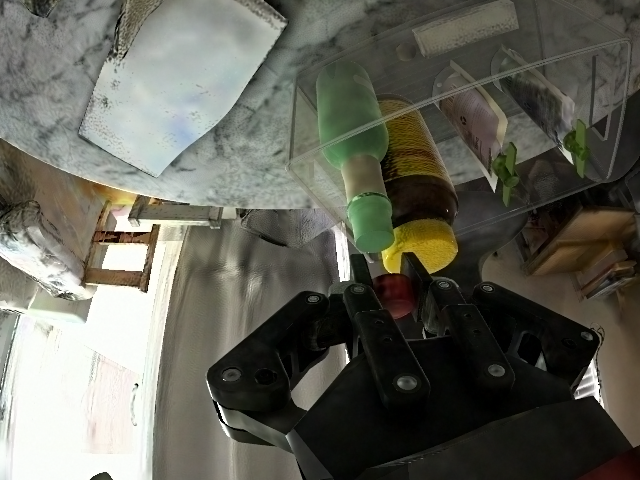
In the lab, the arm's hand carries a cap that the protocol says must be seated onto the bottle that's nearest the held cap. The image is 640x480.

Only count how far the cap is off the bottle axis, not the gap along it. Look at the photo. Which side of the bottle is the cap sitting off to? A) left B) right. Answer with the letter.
B

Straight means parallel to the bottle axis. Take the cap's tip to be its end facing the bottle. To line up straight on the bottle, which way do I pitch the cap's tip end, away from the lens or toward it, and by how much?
Toward the lens, 5°

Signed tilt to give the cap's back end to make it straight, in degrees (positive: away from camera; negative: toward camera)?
+5°

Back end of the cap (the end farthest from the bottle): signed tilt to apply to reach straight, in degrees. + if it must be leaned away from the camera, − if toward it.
5°
